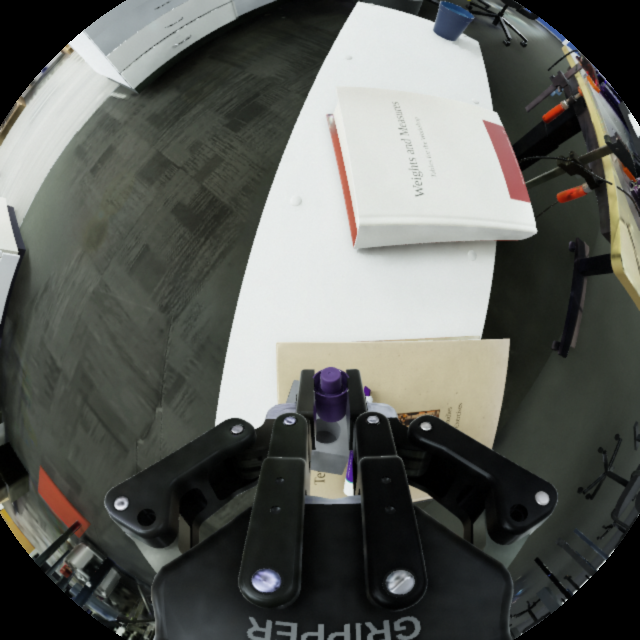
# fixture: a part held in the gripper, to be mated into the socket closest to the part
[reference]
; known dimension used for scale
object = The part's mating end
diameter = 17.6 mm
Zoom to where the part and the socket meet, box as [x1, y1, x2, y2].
[240, 340, 390, 490]
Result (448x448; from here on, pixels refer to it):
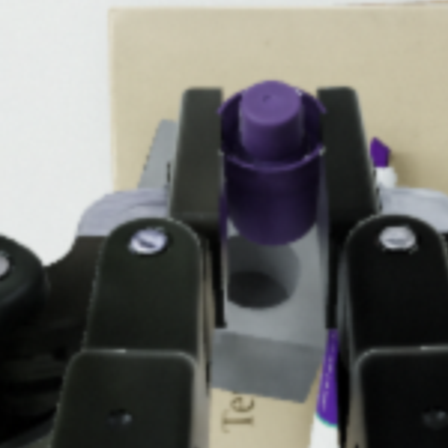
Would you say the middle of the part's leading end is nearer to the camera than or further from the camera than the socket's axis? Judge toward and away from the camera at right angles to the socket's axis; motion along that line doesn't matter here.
nearer
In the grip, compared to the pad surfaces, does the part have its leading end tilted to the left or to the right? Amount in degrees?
1 degree right
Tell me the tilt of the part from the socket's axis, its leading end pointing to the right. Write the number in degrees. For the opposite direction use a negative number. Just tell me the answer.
6
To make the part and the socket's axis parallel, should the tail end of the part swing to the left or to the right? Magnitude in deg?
6 degrees right
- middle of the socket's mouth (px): [255, 269]
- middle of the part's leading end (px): [273, 209]
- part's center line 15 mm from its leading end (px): [272, 157]
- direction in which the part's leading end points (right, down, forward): [0.04, 0.81, 0.58]
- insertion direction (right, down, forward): [-0.07, 0.82, 0.57]
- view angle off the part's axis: 34 degrees
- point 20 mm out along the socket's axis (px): [264, 217]
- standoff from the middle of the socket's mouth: 30.8 mm
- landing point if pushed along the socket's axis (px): [258, 291]
